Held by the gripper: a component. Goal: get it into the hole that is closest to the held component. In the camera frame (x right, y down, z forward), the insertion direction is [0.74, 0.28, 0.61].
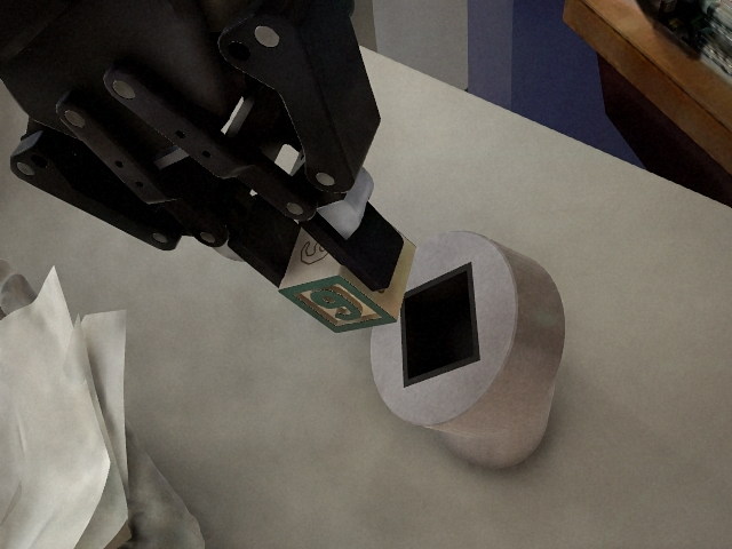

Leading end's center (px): (376, 291)
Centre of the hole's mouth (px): (437, 325)
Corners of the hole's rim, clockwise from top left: (404, 298), (466, 270), (474, 355), (408, 379)
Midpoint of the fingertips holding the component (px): (352, 275)
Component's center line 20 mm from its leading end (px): (339, 261)
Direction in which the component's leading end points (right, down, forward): [0.64, 0.52, 0.57]
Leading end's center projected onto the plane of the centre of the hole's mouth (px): (439, 313)
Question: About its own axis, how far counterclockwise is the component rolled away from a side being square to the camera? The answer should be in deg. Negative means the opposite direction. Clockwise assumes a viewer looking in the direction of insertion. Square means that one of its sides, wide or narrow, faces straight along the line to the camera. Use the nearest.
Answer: 36
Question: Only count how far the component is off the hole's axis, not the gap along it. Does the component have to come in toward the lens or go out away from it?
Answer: in
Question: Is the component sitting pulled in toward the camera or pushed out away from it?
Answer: Pushed out away from the camera, 1.0 mm.
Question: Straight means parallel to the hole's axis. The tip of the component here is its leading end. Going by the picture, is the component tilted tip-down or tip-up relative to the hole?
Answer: tip-down
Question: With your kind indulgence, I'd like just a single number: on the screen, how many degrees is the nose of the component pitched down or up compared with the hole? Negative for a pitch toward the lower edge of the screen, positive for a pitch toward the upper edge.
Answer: -15°
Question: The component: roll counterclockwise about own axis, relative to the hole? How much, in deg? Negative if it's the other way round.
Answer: -8
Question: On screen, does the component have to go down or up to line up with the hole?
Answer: Down
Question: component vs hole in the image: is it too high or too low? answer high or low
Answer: high
